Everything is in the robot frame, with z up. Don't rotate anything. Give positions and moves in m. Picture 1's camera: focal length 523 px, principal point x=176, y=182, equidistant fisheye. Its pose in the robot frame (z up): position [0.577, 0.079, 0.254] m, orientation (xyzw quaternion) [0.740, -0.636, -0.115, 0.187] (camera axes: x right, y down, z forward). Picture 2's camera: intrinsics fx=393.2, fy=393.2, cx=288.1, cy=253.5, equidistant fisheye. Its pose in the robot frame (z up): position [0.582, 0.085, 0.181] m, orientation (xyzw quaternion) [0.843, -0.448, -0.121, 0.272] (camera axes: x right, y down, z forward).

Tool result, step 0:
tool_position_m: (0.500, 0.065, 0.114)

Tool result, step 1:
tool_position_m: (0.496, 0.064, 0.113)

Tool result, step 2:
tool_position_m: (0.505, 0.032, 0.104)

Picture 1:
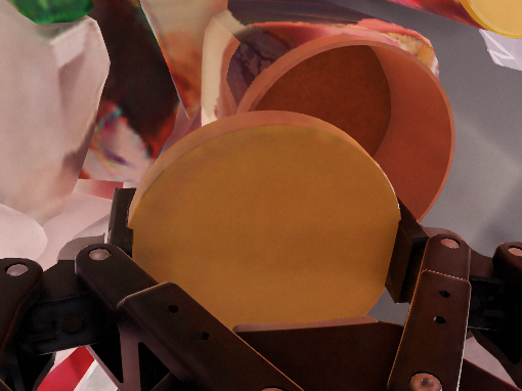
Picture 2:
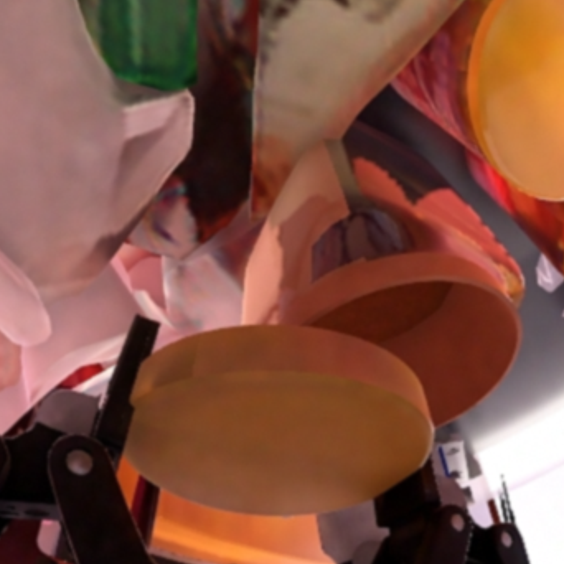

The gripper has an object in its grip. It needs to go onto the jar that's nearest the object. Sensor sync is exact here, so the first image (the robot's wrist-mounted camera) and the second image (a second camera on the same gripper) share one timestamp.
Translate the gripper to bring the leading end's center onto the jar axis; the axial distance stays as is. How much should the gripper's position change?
(0.025, -0.025, 0.000)
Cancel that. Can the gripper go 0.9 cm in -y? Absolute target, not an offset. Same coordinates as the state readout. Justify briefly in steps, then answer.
Now at (0.505, 0.032, 0.104)
Move by (0.000, -0.009, 0.000)
x: 0.505 + 0.000 = 0.505
y: 0.032 - 0.009 = 0.023
z: 0.104 + 0.000 = 0.104
Final answer: (0.505, 0.023, 0.104)
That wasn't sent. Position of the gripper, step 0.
(0.500, 0.065, 0.114)
